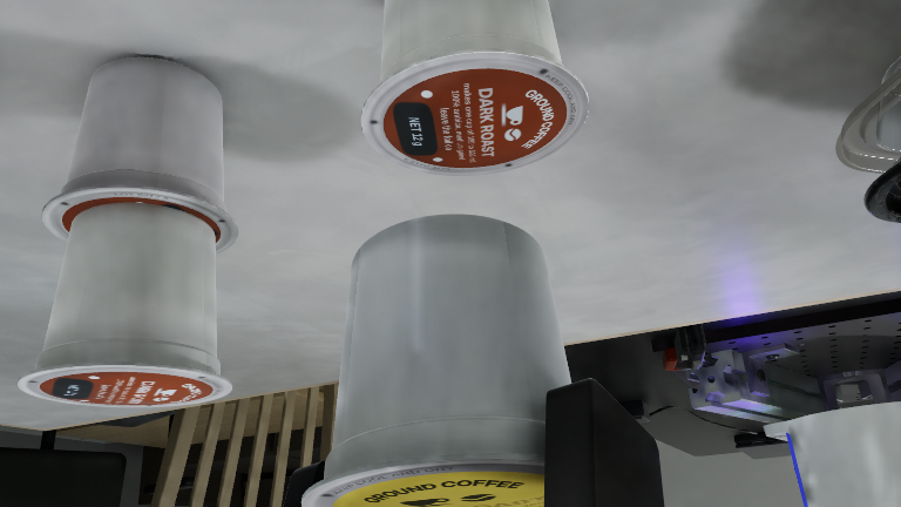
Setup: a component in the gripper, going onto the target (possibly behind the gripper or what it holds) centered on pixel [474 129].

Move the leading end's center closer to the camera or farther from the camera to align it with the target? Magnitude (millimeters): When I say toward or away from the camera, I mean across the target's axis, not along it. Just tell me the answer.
Farther, 10 mm
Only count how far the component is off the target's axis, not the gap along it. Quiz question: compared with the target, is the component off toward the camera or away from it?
Toward it
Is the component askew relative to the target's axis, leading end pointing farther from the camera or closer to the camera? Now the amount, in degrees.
Farther, 9°
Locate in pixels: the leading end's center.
(448, 265)
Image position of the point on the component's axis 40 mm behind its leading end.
(459, 474)
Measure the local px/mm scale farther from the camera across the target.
2.4
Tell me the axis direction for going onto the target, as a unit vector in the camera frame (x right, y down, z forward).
[-0.06, -0.93, 0.37]
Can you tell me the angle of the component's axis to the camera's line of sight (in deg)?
60°
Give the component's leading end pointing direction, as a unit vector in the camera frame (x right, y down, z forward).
[-0.05, -0.86, 0.52]
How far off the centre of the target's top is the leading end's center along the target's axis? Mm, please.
36 mm
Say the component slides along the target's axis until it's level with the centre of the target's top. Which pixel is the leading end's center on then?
(438, 107)
